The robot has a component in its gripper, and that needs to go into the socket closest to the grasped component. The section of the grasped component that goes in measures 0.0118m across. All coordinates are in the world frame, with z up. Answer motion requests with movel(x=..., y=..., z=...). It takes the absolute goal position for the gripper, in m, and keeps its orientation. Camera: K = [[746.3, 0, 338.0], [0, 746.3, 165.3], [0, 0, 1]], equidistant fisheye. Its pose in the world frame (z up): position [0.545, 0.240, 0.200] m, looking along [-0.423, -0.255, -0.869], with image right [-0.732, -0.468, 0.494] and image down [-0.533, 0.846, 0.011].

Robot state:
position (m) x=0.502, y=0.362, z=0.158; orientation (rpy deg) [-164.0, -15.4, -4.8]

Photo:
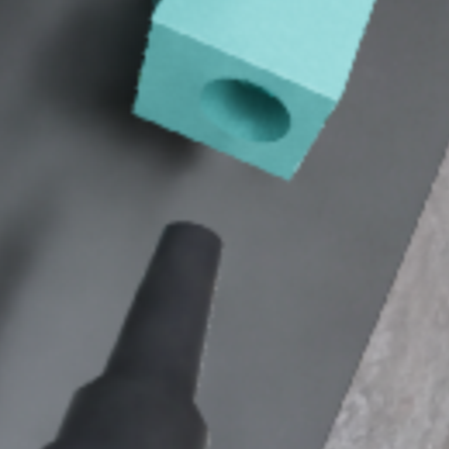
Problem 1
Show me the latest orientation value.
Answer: [-164.0, -15.4, -4.8]
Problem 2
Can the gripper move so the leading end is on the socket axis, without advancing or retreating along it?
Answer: movel(x=0.501, y=0.363, z=0.154)
